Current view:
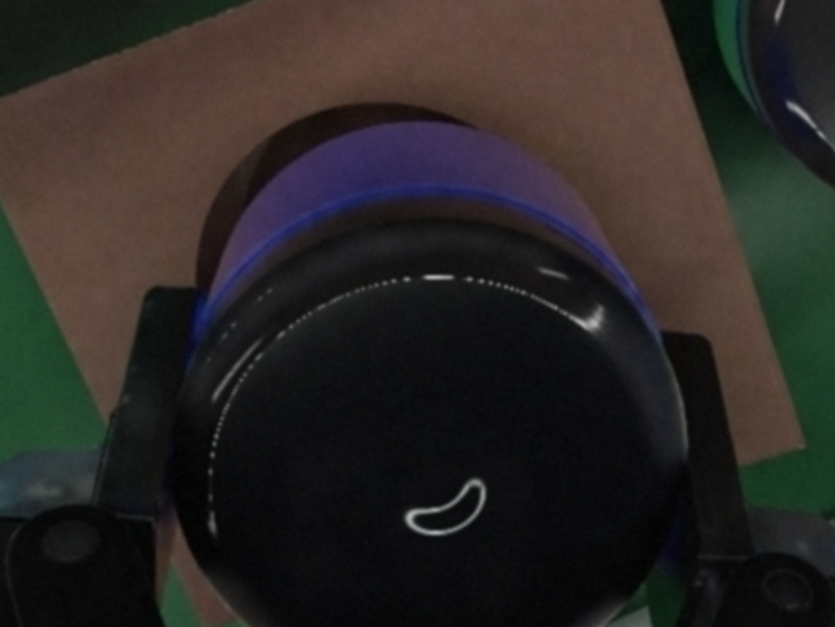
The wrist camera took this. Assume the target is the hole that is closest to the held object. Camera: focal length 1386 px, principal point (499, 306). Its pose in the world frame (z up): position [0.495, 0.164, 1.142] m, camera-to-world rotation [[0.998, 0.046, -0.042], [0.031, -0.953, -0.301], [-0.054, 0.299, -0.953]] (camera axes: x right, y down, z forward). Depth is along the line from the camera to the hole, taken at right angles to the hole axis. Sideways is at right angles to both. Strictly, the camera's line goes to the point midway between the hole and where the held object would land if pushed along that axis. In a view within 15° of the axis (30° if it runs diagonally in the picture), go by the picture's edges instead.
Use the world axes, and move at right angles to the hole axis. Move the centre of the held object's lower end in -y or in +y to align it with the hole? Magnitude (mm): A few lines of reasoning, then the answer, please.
Move right ≈ -6.4 mm, along [0.94, -0.35, 0.00]
Move away from the camera ≈ 3.2 mm, along [-0.35, -0.94, 0.00]
y: -6.4 × -0.35 + 3.2 × -0.94 = -0.8 mm
Answer: -y, 0.8 mm
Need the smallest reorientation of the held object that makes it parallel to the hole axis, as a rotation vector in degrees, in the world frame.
[-2, -8, 0]
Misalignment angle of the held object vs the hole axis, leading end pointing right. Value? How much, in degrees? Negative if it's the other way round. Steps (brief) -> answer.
Leading end at (419, 320)
50 mm back along its center line: (433, 471)
If it were straight, that would be at (370, 458)
The difference has a component of 63.1 px right
At about 8.94 px/mm, that's 63.1 / 8.94 = 7.1 mm
Its rear end leans asin(7.1 / 50) = 8° that way, so its leading end points left
Answer: -8
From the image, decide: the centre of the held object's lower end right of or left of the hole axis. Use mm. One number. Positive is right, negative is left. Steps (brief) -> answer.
Leading end at (419, 320), hole at (384, 293)
Gap along the axis ≈ 15.4 mm
Pushed straight in, it lands at (429, 290)
Its miss has a component of 40.7 px right
Scale that way ≈ 6.39 px/mm
Offset = 40.7 / 6.39 = 6.4 mm
Answer: +6.4
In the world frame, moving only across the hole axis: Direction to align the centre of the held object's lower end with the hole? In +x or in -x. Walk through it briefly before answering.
Move right ≈ -6.4 mm, along [0.94, -0.35, 0.00]
Move away from the camera ≈ 3.2 mm, along [-0.35, -0.94, 0.00]
x: -6.4 × 0.94 + 3.2 × -0.35 = -7.1 mm
Answer: -x
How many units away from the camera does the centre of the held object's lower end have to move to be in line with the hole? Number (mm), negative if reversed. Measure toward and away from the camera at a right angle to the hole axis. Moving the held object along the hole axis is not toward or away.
+3.2
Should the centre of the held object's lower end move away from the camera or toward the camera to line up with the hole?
Away
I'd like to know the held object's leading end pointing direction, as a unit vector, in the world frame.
[-0.14, 0.03, -0.99]
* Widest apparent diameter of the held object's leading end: 406 px
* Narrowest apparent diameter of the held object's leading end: 380 px
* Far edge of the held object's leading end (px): (348, 492)
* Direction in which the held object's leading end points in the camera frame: [-0.09, -0.33, 0.94]
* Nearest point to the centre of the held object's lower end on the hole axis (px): (370, 323)
